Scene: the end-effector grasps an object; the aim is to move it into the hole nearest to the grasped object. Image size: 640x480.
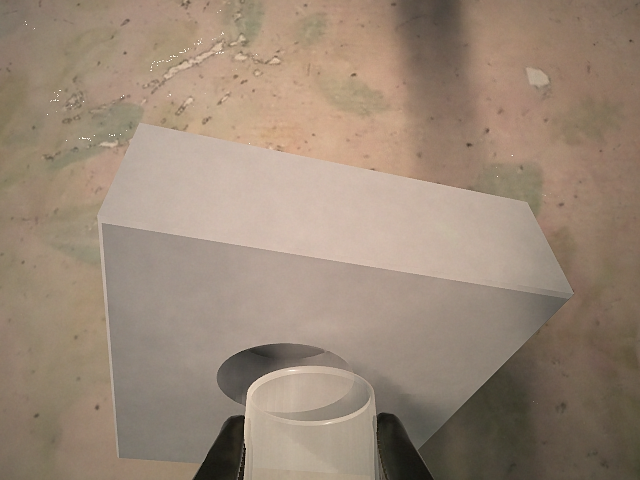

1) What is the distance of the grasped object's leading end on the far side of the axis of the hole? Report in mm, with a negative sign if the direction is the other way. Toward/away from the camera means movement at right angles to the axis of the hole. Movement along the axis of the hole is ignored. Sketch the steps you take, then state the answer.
Leading end at (310, 396), hole at (285, 381)
Gap along the axis ≈ 3.7 mm
Pushed straight in, it lands at (310, 379)
Its miss has a component of 1.6 px to the near side
Scale that way ≈ 2.42 px/mm
Offset = 1.6 / 2.42 = 0.7 mm
=> -0.7
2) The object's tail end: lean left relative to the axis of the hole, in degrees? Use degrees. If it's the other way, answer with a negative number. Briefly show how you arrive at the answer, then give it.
Leading end at (310, 396)
10 mm back along its center line: (310, 447)
If it were straight, that would be at (311, 446)
The difference has a component of 0.5 px left
At about 5.33 px/mm, that's 0.5 / 5.33 = 0.1 mm
Its tail end leans asin(0.1 / 10) = 1° that way, so its leading end points right
=> 1
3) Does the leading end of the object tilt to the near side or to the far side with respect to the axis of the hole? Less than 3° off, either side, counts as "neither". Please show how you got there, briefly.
Leading end at (310, 396)
10 mm back along its center line: (310, 447)
If it were straight, that would be at (311, 446)
The difference has a component of 0.7 px to the far side
At about 2.16 px/mm, that's 0.7 / 2.16 = 0.3 mm
Its tail end leans asin(0.3 / 10) = 2° that way, so its leading end points to the near side
=> neither
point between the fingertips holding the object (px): (310, 435)
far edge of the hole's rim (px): (286, 412)
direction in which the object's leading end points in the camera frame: [-0.01, -0.73, 0.69]
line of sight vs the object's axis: 65°
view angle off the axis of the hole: 61°
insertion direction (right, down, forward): [-0.02, -0.70, 0.71]
